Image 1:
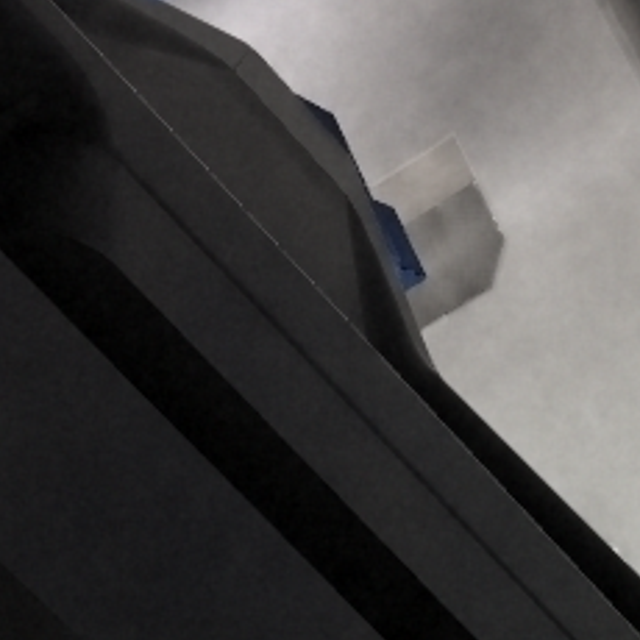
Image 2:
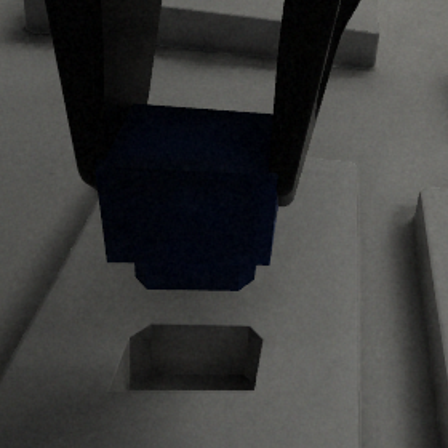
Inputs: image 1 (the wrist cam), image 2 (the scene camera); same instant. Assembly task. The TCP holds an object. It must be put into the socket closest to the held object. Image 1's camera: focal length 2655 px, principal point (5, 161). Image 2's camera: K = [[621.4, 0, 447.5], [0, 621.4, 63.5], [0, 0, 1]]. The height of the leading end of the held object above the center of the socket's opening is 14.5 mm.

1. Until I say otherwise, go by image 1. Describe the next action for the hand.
Swing the object's rear end 5° down in the image and 4° closer to the camera, pivoting on its leading end. Move the object 2.7 mm up in the image and 2.8 mm farther from the camera. Then slide it straight in.
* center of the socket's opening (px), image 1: (375, 269)
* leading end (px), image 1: (309, 291)
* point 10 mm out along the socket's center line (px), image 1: (313, 254)
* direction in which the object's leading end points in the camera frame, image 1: [0.59, 0.24, 0.77]
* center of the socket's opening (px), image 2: (192, 355)
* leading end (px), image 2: (198, 268)
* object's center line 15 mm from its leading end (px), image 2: (198, 197)
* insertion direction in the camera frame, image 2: [-0.20, 0.88, 0.43]
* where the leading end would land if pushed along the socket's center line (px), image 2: (196, 335)
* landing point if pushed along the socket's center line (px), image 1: (399, 312)
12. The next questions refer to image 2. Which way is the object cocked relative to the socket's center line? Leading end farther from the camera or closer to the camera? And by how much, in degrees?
6° farther
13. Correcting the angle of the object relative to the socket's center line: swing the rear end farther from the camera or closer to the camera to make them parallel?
farther
